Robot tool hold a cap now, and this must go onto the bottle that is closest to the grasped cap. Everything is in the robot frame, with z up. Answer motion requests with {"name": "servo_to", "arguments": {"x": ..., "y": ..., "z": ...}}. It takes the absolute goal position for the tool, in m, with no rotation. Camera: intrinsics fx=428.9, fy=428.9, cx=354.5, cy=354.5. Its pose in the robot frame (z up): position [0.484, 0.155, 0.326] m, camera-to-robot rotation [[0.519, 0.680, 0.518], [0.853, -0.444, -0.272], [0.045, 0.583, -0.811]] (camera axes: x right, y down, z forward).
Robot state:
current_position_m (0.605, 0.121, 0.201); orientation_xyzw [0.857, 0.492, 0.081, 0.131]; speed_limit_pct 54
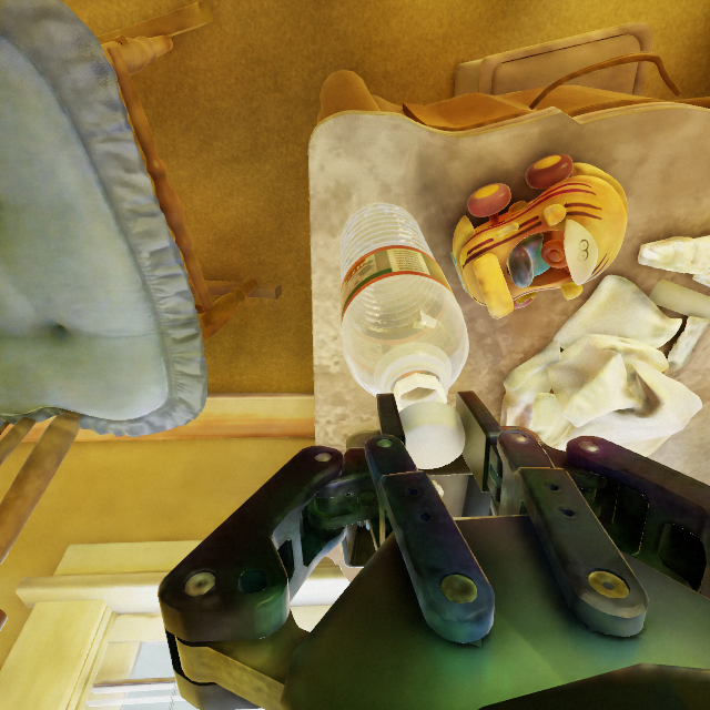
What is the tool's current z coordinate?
0.201

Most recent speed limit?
54%

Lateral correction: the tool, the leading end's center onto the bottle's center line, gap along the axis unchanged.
{"name": "servo_to", "arguments": {"x": 0.605, "y": 0.121, "z": 0.201}}

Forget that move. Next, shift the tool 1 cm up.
{"name": "servo_to", "arguments": {"x": 0.605, "y": 0.121, "z": 0.211}}
